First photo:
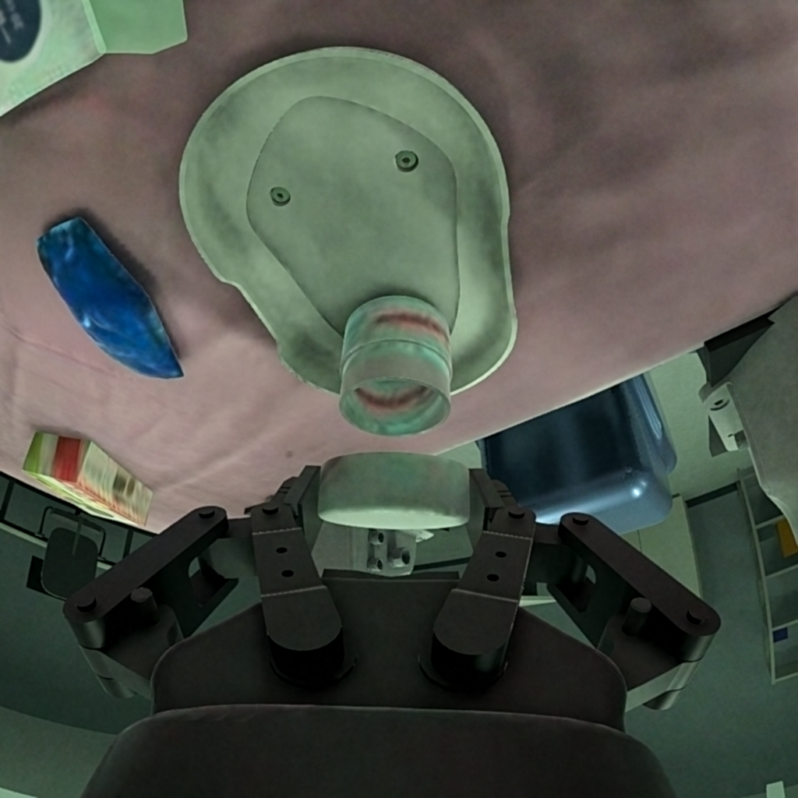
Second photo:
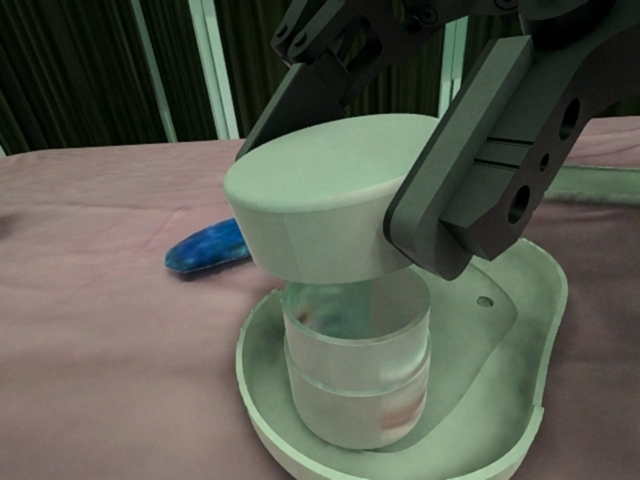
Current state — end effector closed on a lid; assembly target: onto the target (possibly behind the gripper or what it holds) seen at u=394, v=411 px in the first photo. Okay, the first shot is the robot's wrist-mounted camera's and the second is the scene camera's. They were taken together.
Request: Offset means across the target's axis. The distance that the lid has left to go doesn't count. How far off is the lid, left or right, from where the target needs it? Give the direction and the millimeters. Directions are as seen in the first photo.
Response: 0.7 mm right
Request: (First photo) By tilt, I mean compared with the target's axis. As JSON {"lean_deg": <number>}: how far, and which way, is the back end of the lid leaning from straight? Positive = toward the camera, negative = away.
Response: {"lean_deg": -9}
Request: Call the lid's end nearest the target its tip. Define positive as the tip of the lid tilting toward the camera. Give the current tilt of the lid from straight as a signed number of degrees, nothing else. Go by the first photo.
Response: 9
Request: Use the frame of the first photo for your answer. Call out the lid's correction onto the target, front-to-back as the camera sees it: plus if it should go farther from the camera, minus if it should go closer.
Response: -1.9 mm
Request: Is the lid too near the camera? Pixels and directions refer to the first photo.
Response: No
